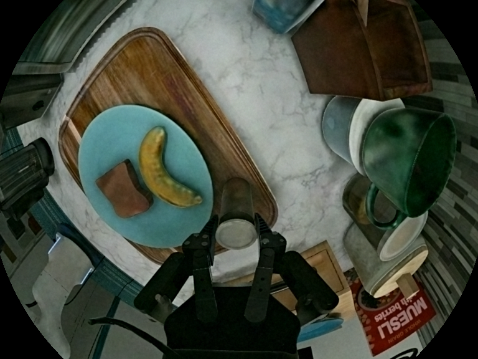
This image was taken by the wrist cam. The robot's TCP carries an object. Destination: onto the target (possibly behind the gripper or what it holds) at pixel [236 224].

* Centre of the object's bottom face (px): [236, 233]
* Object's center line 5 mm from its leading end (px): [236, 237]
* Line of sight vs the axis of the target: 41°
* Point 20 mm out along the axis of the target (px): [236, 238]
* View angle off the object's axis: 46°
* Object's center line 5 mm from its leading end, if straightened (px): [236, 237]
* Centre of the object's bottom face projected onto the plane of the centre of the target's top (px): [236, 225]
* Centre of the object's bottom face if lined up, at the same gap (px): [236, 233]
